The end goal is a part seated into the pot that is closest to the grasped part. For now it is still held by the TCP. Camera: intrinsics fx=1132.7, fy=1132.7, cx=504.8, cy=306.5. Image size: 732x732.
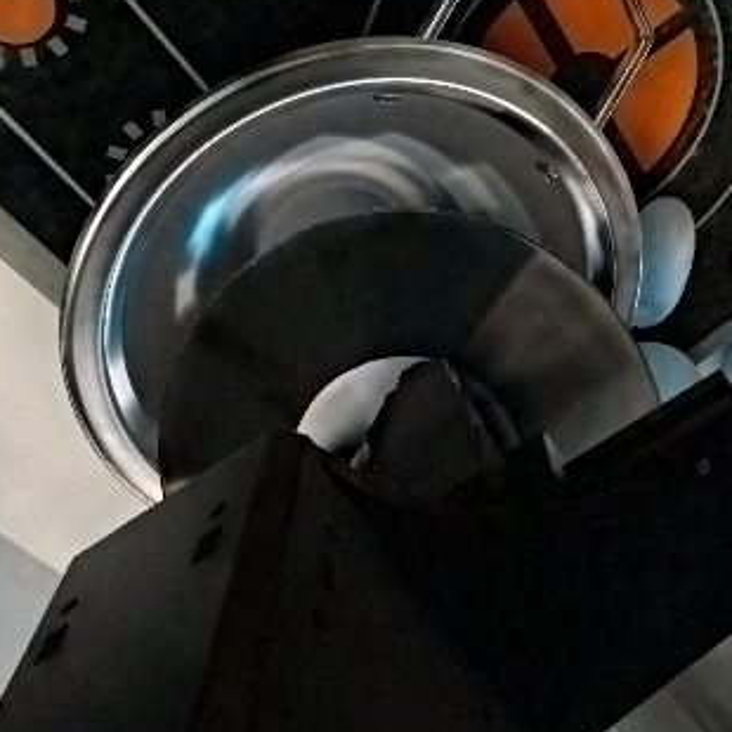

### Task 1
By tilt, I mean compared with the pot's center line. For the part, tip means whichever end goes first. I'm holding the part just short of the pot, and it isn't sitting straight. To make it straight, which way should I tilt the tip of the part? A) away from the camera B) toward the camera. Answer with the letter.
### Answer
B
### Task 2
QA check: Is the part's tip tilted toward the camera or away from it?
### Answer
The tip is tilted 31° away from the camera.
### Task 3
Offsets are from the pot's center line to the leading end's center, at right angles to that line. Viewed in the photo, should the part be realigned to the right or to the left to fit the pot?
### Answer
Right
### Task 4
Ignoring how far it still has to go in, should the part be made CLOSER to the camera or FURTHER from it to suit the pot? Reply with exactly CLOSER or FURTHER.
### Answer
CLOSER
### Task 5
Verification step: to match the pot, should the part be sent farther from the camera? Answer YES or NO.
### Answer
NO
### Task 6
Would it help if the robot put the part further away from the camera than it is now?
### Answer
No
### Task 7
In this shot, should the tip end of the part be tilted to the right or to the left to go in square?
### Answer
It should be tilted to the left.
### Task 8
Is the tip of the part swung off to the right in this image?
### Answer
Yes.
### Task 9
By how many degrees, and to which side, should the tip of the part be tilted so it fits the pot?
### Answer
14° to the left
